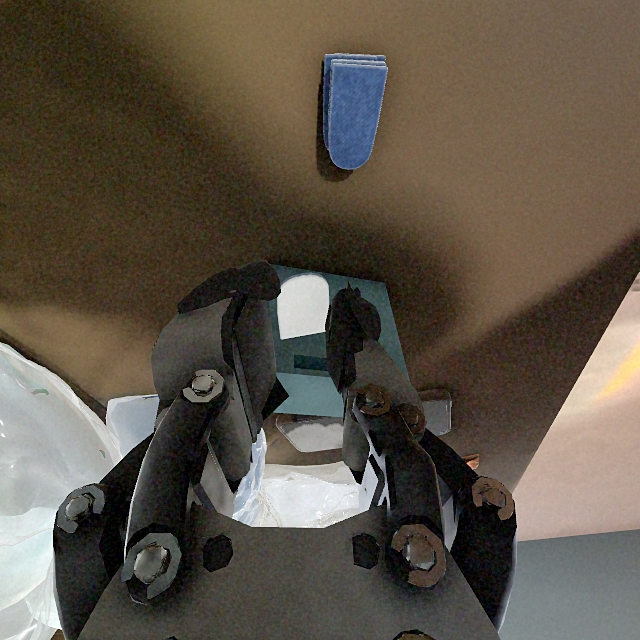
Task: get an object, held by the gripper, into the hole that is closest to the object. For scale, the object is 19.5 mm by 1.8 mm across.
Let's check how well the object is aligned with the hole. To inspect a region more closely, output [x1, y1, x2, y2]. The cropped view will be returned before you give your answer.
[170, 210, 390, 430]
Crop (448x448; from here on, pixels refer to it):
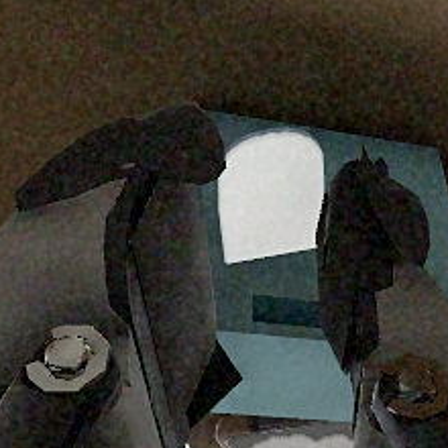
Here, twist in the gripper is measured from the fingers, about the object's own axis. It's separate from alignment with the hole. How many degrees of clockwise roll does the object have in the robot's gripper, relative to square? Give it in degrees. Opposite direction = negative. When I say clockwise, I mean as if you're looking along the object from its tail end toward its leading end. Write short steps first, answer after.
Across its leading end, its midline runs from (225, 260) to (320, 243)
Square in the fingers, that would run from (224, 252) to (321, 252)
So it's rolled about 12° anticlockwise
=> -12
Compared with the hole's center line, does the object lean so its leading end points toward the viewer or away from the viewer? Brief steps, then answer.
Leading end at (273, 252)
30 mm back along its center line: (270, 159)
If it were straight, that would be at (312, 143)
The difference has a component of 25.8 px toward the viewer
At about 3.97 px/mm, that's 25.8 / 3.97 = 6.5 mm
Its tail end leans asin(6.5 / 30) = 13° that way, so its leading end points away from the viewer
=> Away
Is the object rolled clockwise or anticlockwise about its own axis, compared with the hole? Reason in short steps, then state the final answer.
Across its leading end, its midline runs from (225, 260) to (320, 243)
Matched to the hole, that would run from (224, 253) to (321, 251)
So it's rolled about 11° anticlockwise
=> Anticlockwise
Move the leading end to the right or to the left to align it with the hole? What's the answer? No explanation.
Right
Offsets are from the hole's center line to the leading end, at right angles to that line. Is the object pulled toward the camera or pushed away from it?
pulled
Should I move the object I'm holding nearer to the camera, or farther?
I should move it farther.
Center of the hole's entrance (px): (305, 313)
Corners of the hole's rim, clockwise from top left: (251, 294), (355, 305), (358, 332), (252, 321)
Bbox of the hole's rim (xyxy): [251, 294, 358, 332]
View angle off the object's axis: 31 degrees
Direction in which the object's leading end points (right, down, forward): [-0.02, 0.54, 0.84]
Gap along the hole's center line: 24.5 mm
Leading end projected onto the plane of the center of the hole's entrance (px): (248, 319)
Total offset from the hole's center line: 13.7 mm
